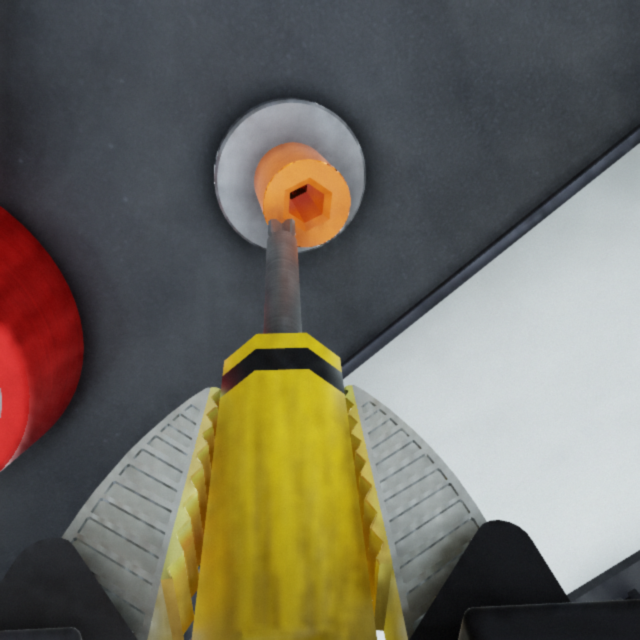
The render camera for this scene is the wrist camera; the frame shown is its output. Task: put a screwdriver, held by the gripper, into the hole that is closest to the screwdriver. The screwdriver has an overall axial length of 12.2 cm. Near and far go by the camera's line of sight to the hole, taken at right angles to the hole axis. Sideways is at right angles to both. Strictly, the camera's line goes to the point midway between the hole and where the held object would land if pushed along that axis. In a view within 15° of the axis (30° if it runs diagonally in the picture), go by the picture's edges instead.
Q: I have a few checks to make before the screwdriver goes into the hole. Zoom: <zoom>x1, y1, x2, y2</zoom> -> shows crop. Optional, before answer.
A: <zoom>180, 150, 340, 310</zoom>
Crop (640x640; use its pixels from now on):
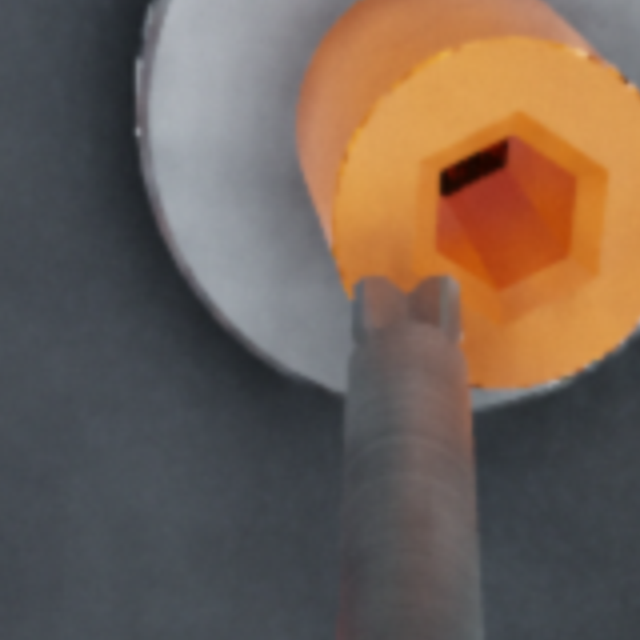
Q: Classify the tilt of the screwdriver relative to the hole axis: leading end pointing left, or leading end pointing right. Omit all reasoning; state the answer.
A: Right
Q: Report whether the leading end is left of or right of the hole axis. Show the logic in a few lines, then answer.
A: Leading end at (407, 309), hole at (510, 220)
Gap along the axis ≈ 4.2 mm
Pushed straight in, it lands at (400, 293)
Its miss has a component of 131.2 px left
Scale that way ≈ 12.73 px/mm
Offset = 131.2 / 12.73 = 10.3 mm
Final answer: Left
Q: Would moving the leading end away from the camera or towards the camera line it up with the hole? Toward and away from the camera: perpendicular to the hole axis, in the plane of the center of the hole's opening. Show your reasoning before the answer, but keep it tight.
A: Leading end at (407, 309), hole at (510, 220)
Gap along the axis ≈ 4.2 mm
Pushed straight in, it lands at (400, 293)
Its miss has a component of 10.5 px away from the camera
Scale that way ≈ 12.3 px/mm
Offset = 10.5 / 12.3 = 0.9 mm
Final answer: Towards
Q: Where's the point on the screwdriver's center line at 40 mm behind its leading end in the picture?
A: (410, 619)
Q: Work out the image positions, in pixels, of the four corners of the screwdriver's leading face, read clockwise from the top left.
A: (356, 266), (455, 265), (456, 351), (360, 353)
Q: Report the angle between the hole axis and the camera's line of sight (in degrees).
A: 18°
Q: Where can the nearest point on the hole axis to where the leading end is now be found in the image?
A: (519, 235)
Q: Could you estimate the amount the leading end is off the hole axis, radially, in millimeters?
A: 10.3 mm
